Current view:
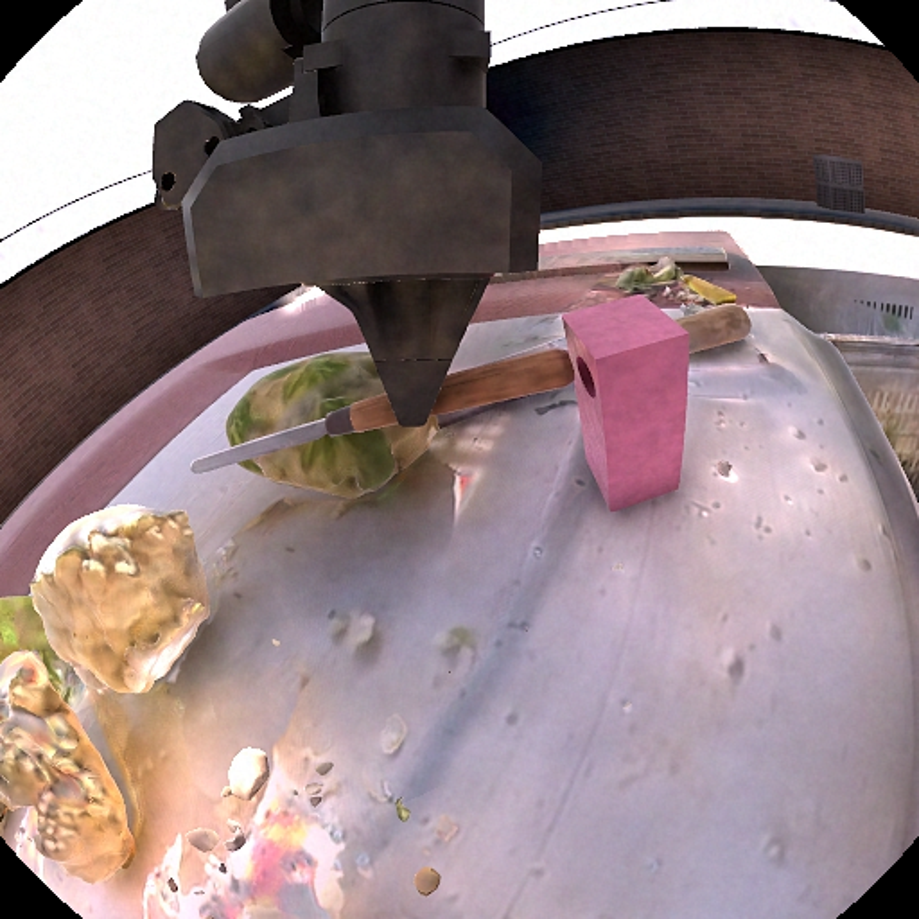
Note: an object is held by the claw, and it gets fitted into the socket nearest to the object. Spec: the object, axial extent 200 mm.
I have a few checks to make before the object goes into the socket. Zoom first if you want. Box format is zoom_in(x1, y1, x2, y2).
zoom_in(390, 260, 660, 530)
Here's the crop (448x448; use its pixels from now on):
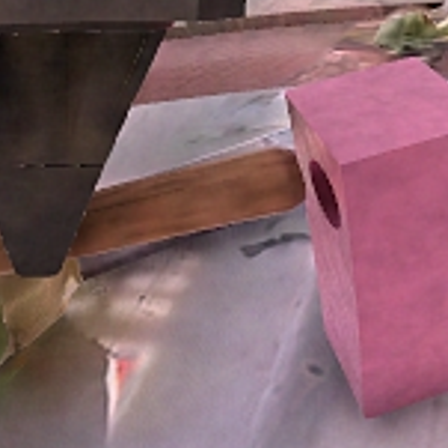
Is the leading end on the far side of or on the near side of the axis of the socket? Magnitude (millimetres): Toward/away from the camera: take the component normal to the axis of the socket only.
Hard to tell from this view: probably between 7 mm to the far side and 21 mm to the far side. A closer look or another angle would help.
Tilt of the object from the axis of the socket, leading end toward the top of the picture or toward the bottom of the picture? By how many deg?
Down, 4°
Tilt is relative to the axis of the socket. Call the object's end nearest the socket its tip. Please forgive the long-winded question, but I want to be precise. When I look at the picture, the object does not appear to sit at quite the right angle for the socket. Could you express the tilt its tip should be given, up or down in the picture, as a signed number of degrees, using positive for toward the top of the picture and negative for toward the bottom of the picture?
+4°
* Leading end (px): (300, 174)
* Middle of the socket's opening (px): (324, 193)
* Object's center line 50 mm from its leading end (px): (110, 218)
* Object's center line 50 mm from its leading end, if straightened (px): (115, 232)
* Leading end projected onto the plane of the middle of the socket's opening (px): (308, 171)
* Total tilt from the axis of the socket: 5°
